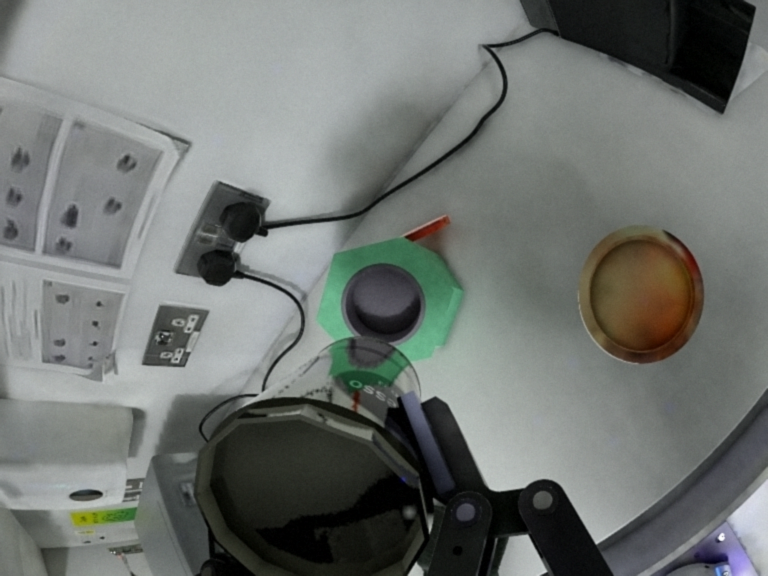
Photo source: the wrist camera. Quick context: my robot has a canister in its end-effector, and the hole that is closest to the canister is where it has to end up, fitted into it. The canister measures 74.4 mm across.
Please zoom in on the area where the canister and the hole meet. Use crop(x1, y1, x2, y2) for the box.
crop(110, 106, 580, 576)
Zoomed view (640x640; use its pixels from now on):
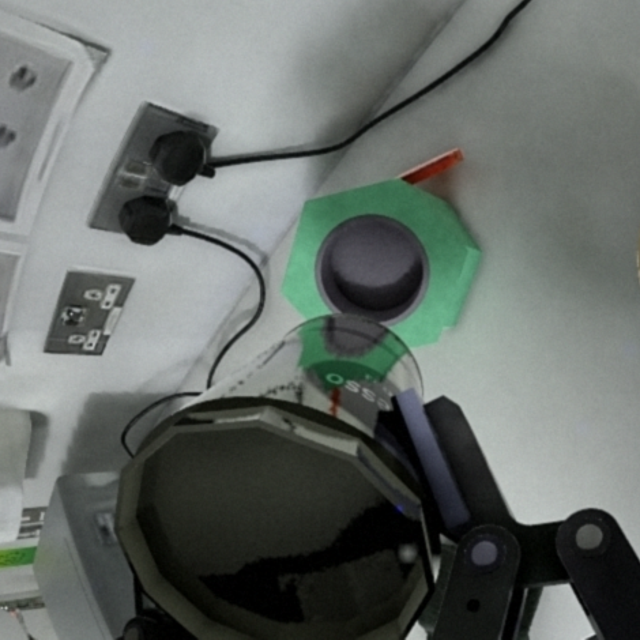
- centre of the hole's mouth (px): (371, 272)
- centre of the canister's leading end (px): (342, 391)
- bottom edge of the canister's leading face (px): (343, 463)
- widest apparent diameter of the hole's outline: 103 px
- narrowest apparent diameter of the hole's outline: 101 px
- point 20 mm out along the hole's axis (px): (367, 277)
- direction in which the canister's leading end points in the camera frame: [0.06, 0.01, 1.00]
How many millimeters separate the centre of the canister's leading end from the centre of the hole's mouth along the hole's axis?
Unclear when looking along the axis: roughly 131 to 167 mm. A side view would settle it.
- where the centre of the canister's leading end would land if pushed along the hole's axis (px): (376, 316)
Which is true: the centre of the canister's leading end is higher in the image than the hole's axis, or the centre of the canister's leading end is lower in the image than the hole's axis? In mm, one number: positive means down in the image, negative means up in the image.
34
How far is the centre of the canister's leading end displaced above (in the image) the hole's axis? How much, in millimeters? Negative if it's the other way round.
-34
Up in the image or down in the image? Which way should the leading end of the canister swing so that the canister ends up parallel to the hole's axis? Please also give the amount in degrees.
6 degrees up
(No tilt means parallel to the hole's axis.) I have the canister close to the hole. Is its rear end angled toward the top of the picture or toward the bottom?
Top
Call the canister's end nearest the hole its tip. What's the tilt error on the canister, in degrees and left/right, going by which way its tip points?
3° left
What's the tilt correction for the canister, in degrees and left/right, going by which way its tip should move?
3° right
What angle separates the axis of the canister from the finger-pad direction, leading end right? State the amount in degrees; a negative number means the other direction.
0
